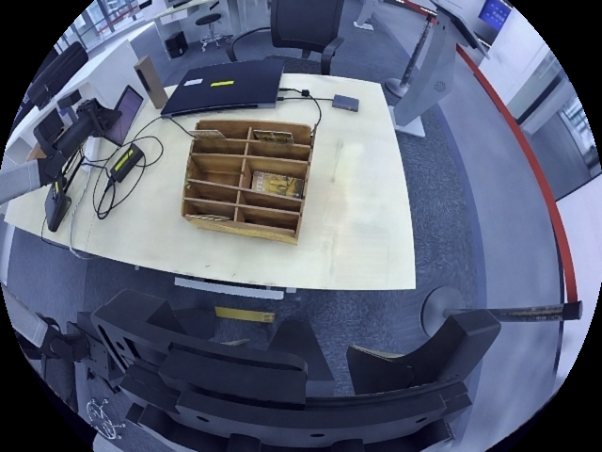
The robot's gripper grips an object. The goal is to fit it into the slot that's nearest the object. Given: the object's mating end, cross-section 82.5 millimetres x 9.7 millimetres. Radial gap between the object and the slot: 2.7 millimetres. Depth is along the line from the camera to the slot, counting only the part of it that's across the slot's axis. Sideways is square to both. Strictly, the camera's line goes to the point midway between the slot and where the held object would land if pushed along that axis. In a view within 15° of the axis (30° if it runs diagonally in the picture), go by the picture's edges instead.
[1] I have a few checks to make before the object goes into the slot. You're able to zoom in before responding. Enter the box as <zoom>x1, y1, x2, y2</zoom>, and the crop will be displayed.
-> <zoom>80, 60, 190, 170</zoom>
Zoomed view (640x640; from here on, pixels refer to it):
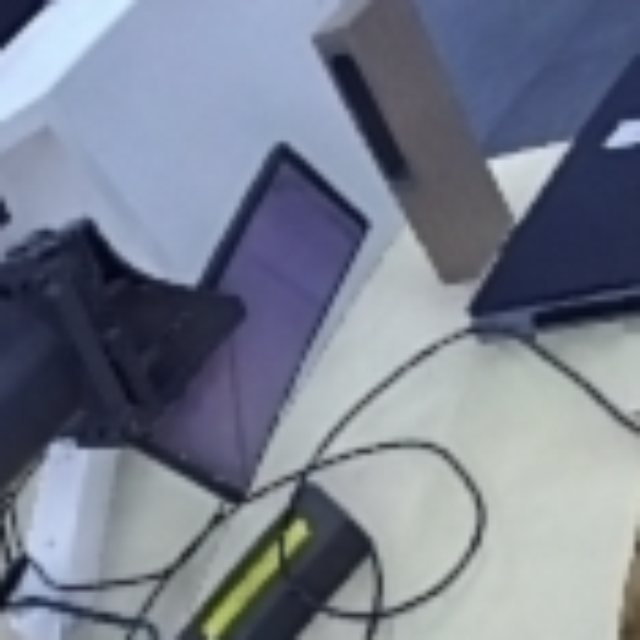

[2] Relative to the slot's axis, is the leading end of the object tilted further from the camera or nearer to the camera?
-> nearer

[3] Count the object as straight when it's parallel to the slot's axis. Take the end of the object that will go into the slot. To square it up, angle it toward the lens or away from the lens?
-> Away from the lens

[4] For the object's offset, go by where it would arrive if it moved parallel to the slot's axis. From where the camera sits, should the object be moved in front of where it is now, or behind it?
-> in front

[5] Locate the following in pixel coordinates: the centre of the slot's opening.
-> [371, 119]

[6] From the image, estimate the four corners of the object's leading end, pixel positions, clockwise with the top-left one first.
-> [276, 140], [285, 138], [374, 221], [364, 222]

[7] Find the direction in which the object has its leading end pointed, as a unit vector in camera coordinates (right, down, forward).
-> [0.23, -0.97, 0.06]

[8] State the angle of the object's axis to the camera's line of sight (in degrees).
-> 66°

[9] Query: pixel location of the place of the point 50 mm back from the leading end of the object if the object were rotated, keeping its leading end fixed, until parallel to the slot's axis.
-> [278, 249]
